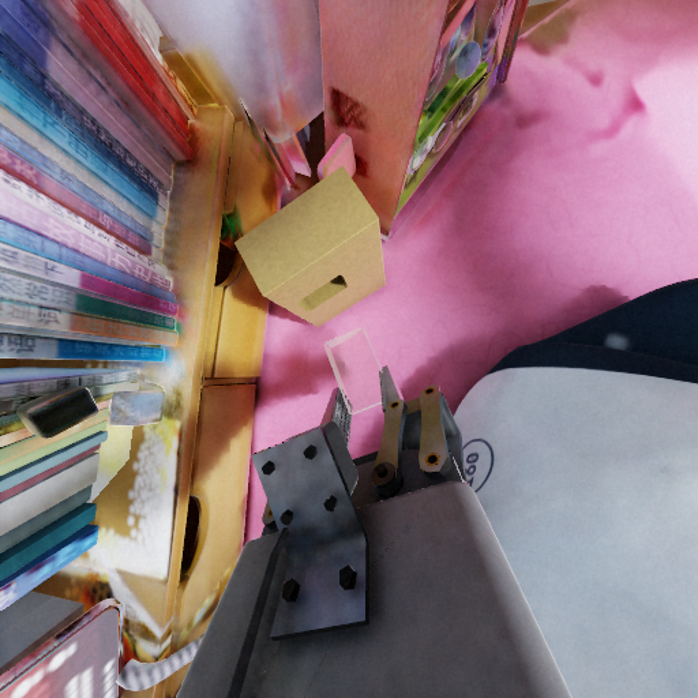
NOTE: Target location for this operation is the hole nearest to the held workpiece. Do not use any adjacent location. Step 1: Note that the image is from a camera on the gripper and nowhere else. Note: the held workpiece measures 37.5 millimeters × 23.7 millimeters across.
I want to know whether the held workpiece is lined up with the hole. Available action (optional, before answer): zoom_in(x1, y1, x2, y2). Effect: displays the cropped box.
zoom_in(230, 250, 440, 460)
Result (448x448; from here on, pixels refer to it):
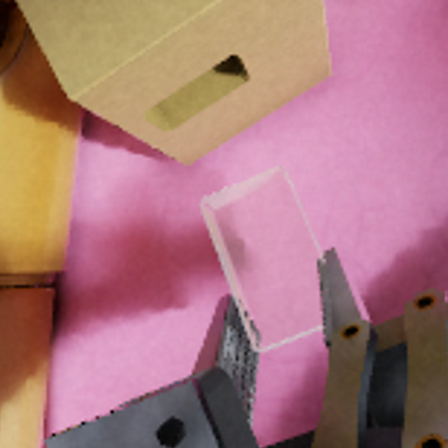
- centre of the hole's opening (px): (198, 96)
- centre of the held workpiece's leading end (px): (244, 186)
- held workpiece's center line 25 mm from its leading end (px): (266, 242)
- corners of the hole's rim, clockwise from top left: (139, 115), (237, 51), (252, 78), (166, 134)
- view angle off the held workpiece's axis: 71°
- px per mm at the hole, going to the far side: 1.1
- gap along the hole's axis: 33.9 mm
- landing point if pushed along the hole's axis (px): (204, 118)
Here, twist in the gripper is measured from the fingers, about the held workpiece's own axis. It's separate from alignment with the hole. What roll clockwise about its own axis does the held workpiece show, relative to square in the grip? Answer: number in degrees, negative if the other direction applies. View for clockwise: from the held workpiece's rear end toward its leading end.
8
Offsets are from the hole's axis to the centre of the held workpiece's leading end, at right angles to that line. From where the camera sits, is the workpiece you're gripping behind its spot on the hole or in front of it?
Behind
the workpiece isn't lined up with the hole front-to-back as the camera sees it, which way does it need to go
forward, toward the camera
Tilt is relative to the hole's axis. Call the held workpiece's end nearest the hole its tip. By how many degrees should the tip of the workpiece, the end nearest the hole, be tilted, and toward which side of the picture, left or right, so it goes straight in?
8° to the left
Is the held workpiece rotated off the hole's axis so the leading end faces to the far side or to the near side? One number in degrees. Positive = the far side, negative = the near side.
6
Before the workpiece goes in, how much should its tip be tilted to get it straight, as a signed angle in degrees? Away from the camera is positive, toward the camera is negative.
-6°
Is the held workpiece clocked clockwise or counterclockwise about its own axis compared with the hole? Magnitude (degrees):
3° clockwise
